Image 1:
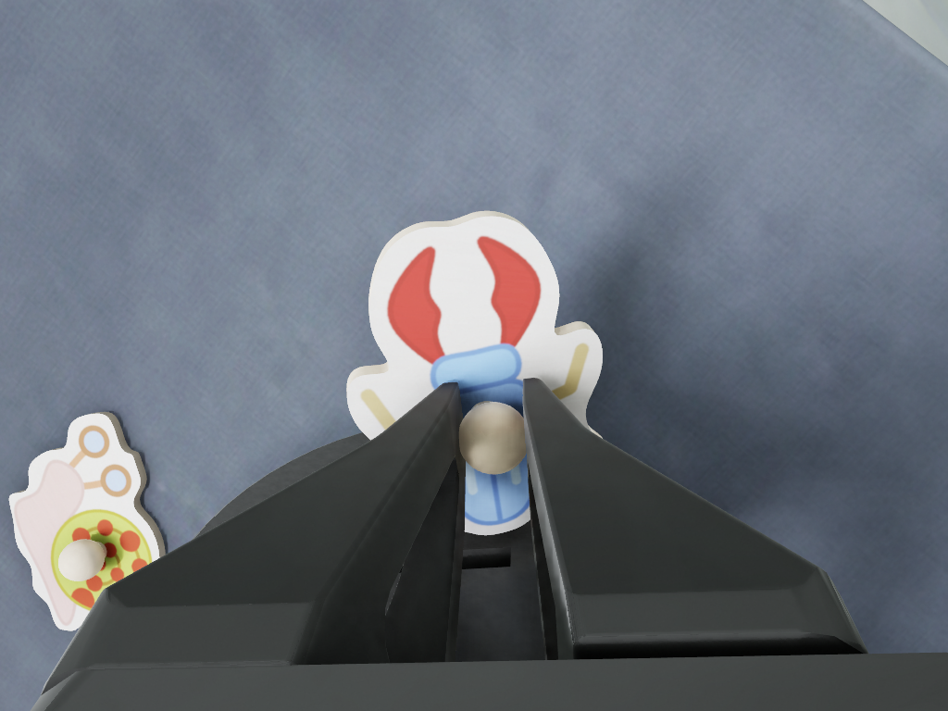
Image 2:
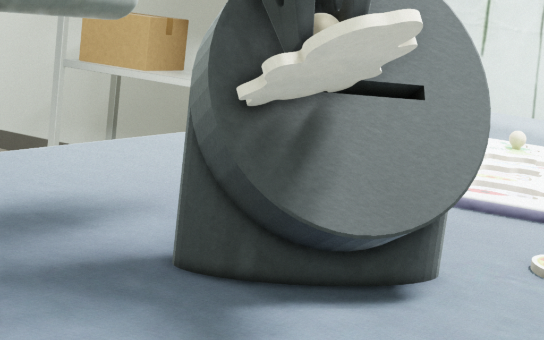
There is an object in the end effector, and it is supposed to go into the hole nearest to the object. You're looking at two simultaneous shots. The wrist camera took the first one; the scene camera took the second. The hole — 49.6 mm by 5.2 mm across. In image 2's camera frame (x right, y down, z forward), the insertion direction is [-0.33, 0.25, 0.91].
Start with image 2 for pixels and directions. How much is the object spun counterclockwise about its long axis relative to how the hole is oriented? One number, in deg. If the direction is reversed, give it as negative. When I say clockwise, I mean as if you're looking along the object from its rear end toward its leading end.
+14
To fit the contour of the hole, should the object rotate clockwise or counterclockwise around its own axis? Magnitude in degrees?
clockwise, 14 degrees
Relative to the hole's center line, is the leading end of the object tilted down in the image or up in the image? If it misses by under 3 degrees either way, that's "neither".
neither
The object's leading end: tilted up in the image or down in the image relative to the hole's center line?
up
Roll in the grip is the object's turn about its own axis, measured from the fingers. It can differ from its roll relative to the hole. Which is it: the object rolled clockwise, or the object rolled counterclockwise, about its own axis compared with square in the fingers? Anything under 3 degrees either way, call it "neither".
counterclockwise
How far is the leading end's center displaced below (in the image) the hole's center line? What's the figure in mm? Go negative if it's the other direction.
+5.9
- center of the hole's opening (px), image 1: (391, 563)
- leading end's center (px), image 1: (501, 529)
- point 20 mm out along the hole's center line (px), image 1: (370, 490)
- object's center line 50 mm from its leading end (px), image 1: (465, 310)
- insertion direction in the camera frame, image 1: [0.14, 0.86, 0.50]
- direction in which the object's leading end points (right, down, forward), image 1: [0.14, 0.87, 0.46]
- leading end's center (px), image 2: (294, 93)
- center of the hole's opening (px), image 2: (357, 87)
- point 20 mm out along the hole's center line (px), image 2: (383, 66)
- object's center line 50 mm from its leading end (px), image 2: (360, 40)
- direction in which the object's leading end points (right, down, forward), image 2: [-0.33, 0.22, 0.92]
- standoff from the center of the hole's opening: 2.8 mm
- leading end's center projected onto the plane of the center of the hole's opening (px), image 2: (291, 96)
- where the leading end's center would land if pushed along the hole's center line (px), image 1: (502, 539)
